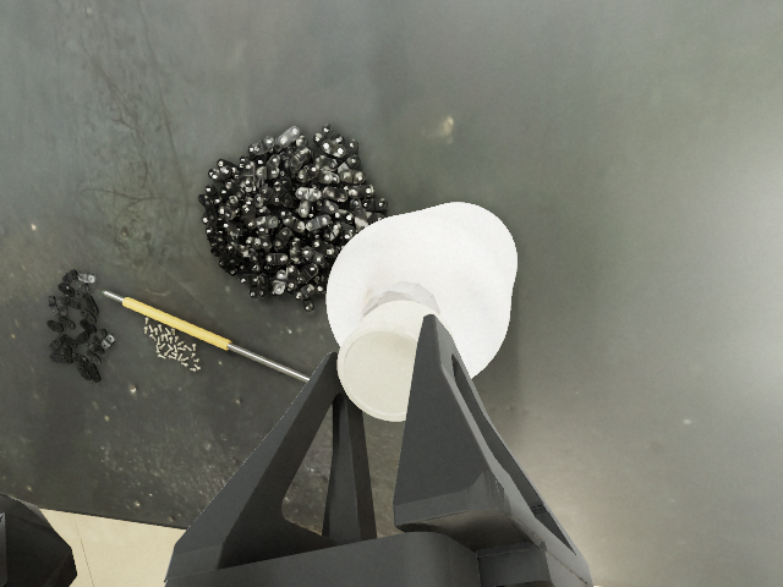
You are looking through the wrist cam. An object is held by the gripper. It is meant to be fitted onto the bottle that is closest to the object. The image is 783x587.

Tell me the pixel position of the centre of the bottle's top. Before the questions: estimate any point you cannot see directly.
(394, 327)

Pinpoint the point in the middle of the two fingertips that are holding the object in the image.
(387, 343)

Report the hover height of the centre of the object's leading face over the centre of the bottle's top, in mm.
16

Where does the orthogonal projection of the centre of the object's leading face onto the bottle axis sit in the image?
(383, 339)

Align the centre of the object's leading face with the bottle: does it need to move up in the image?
Yes

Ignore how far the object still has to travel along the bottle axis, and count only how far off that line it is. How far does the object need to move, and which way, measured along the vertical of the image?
3 mm toward the top

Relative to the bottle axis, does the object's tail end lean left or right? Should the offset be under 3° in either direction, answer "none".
none

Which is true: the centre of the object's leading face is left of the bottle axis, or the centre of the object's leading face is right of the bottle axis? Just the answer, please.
Right

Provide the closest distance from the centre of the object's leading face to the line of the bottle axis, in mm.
10
